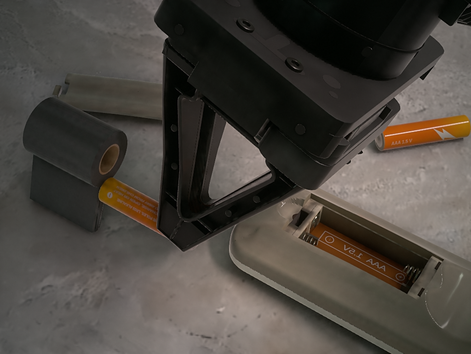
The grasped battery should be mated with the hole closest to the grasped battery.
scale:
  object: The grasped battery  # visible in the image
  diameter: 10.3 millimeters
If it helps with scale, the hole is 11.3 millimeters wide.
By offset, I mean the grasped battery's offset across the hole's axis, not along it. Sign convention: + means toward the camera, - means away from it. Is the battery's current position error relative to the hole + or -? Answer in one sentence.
The error is -.

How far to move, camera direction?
7 mm toward the camera.

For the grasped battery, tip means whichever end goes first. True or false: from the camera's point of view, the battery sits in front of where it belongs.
False

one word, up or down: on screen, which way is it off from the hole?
down

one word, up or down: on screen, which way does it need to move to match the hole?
up
